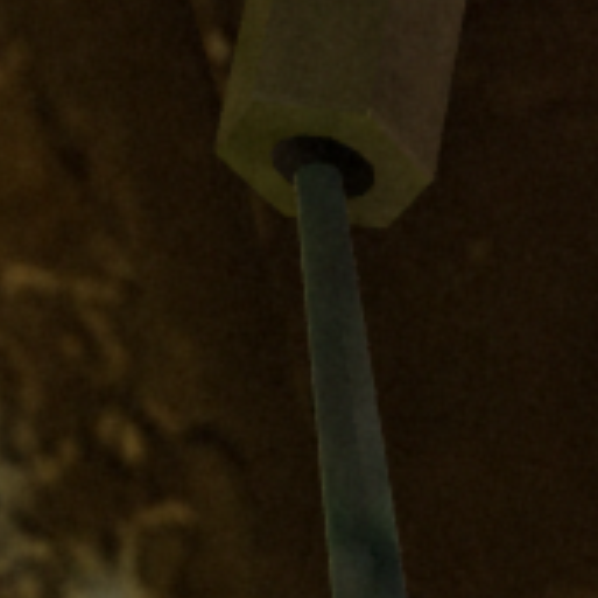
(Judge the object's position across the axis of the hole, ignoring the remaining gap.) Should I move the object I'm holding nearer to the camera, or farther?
I should move it farther.

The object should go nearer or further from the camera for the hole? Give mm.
Further, 2 mm.

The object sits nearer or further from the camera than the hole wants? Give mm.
Nearer, 2 mm.

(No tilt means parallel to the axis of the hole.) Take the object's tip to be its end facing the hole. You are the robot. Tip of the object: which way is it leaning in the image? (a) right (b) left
b

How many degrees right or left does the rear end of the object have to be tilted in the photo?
16.2° left.

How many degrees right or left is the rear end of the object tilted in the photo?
16.2° right.
